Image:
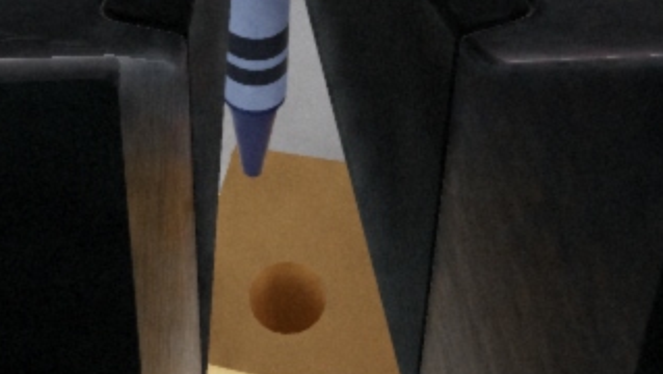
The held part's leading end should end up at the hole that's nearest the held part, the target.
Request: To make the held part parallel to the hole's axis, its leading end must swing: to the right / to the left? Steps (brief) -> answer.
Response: Leading end at [252, 172]
20 mm back along its center line: [254, 50]
If it were straight, that would be at [232, 53]
The difference has a component of 21.4 px to the right
At about 8.3 px/mm, that's 21.4 / 8.3 = 2.6 mm
Its rear end leans asin(2.6 / 20) = 7° that way, so its leading end points to the left
Answer: right
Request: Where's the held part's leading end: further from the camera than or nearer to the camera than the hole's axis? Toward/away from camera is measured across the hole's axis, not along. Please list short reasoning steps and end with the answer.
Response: Leading end at [252, 172], hole at [287, 296]
Gap along the axis ≈ 19.0 mm
Pushed straight in, it lands at [268, 271]
Its miss has a component of 27.6 px further from the camera
Scale that way ≈ 6.91 px/mm
Offset = 27.6 / 6.91 = 4.0 mm
Answer: further
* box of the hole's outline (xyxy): [249, 262, 326, 333]
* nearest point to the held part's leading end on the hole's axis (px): [271, 195]
